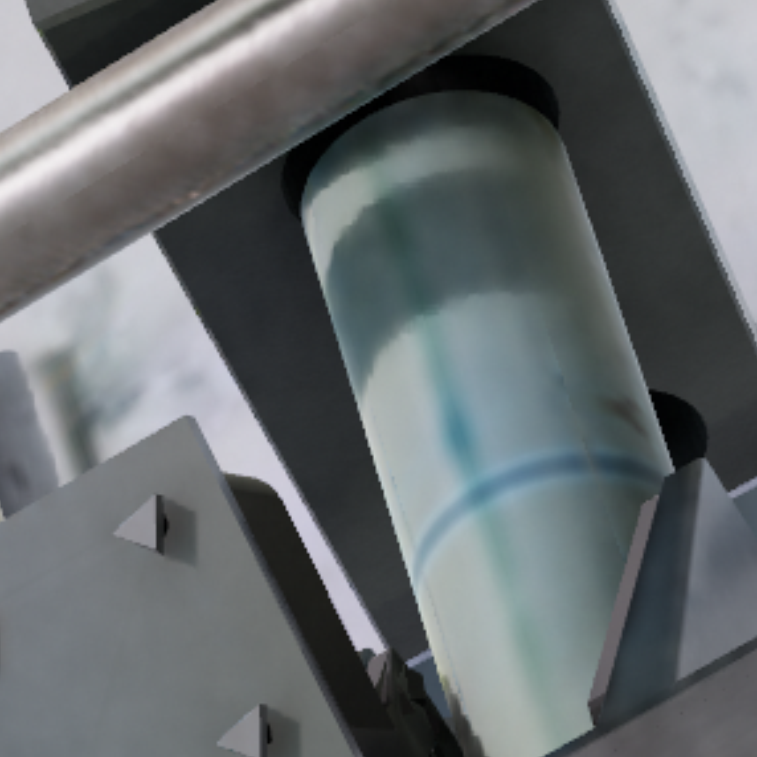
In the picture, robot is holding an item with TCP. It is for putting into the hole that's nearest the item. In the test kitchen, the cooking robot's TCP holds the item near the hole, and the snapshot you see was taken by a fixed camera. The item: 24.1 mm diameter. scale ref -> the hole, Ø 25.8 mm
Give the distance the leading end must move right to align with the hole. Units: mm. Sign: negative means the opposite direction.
0.1
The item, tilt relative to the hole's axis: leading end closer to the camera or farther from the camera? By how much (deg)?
farther, 7.3°
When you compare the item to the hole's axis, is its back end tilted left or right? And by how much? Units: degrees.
left, 2.3°
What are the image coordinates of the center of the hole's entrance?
[421, 149]
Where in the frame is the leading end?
[433, 184]
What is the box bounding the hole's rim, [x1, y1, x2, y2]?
[281, 54, 559, 242]
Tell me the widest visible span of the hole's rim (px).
291 px
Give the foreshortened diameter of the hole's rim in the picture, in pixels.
168 px
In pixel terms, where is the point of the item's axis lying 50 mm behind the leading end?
[568, 604]
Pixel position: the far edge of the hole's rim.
[450, 227]
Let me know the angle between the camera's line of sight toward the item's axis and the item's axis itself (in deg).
47.8°
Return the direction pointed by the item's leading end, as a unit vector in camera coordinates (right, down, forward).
[-0.23, -0.73, 0.65]
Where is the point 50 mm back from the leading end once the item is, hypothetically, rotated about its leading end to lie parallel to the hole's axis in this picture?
[605, 636]
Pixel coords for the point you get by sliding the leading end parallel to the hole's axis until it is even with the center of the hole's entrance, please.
[420, 150]
